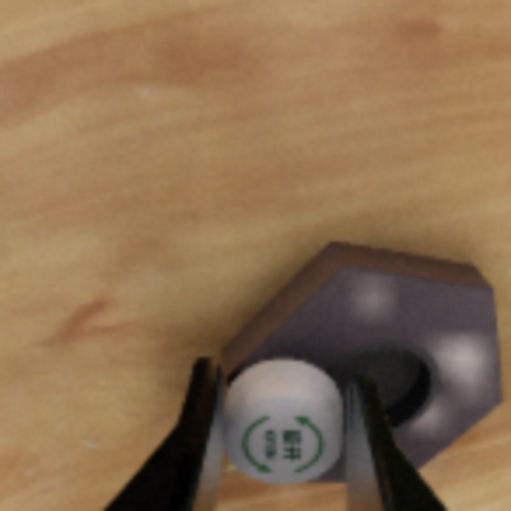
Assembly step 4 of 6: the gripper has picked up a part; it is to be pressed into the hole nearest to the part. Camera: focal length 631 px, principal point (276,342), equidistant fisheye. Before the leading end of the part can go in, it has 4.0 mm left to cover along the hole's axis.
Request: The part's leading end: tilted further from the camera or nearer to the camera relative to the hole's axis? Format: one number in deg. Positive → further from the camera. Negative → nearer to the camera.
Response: 6
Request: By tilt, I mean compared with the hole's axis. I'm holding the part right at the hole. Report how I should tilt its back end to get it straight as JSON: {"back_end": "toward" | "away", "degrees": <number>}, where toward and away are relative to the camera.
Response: {"back_end": "away", "degrees": 6}
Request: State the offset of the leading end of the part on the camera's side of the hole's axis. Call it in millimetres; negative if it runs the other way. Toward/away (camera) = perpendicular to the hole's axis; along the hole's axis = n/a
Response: 10
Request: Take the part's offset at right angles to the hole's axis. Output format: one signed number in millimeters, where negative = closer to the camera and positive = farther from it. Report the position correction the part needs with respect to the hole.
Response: 10
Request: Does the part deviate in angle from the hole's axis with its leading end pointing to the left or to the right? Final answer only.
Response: right
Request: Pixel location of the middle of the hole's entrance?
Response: (377,393)
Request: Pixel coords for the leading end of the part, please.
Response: (283,406)
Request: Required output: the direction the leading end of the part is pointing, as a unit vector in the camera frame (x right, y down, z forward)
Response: [0.02, -0.54, 0.84]
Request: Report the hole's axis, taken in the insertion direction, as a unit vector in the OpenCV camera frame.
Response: [-0.15, -0.58, 0.80]
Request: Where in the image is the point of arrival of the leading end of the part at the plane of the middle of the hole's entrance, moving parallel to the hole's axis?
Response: (281,396)
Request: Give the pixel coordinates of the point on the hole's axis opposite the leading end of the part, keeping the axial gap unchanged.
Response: (381,403)
